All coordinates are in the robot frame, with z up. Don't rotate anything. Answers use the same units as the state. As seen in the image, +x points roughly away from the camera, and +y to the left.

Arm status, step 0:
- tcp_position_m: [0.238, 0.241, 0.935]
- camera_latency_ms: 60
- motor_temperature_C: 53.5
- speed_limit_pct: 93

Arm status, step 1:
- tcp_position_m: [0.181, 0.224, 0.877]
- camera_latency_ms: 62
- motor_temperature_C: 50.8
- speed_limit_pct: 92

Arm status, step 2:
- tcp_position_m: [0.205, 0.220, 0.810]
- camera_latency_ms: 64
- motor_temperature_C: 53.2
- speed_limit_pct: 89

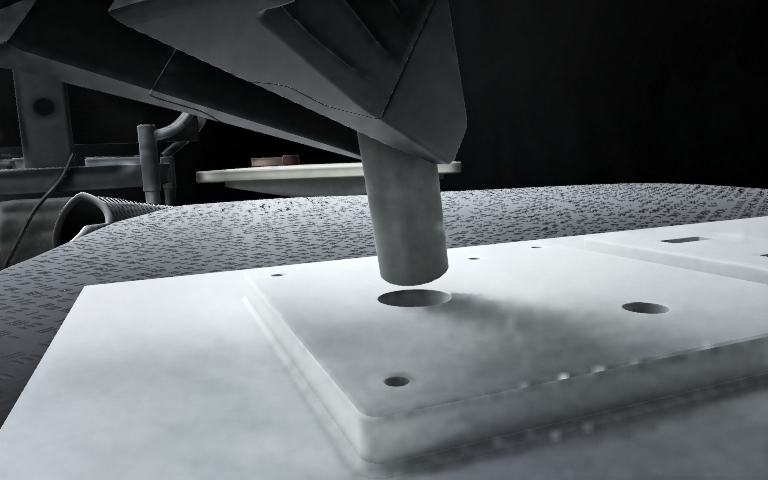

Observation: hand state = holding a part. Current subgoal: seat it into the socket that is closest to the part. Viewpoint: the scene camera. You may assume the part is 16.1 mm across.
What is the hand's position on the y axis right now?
0.220

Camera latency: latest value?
64 ms
